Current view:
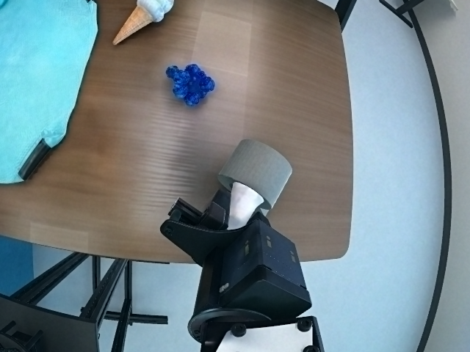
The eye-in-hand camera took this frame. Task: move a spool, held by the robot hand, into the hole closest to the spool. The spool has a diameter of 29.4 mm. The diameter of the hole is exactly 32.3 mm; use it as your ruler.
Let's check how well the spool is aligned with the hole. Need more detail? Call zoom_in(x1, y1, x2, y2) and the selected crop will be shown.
zoom_in(210, 150, 310, 250)
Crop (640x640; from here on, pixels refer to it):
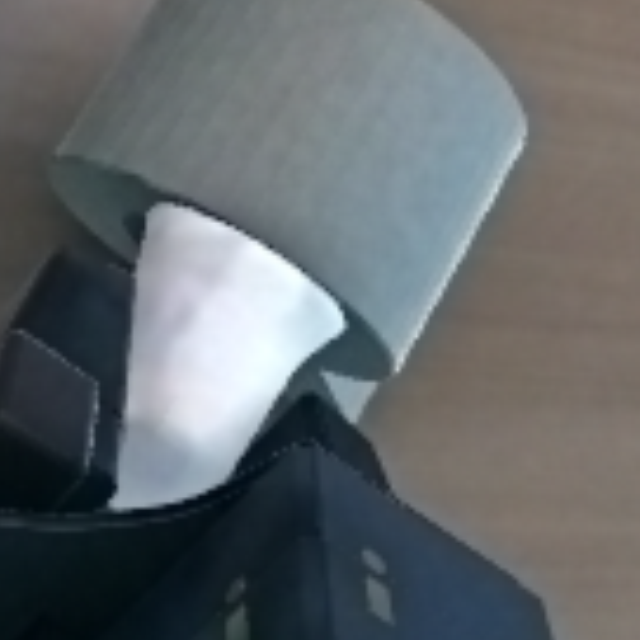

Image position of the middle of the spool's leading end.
(248, 266)

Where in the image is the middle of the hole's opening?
(217, 276)

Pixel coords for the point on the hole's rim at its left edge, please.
(121, 218)

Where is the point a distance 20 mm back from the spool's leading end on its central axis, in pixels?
(167, 396)

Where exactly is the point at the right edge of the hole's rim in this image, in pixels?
(312, 334)

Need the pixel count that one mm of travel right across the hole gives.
6.9

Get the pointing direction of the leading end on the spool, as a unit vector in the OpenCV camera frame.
[0.53, -0.82, 0.24]

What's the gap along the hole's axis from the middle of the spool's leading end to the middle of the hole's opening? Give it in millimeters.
1.5 mm

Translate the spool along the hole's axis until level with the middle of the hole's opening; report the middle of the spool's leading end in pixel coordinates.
(254, 256)

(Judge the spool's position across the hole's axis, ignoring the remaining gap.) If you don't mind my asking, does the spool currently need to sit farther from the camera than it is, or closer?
farther

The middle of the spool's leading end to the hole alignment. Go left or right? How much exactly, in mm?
left, 2.9 mm

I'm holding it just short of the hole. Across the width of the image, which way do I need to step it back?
To the left.
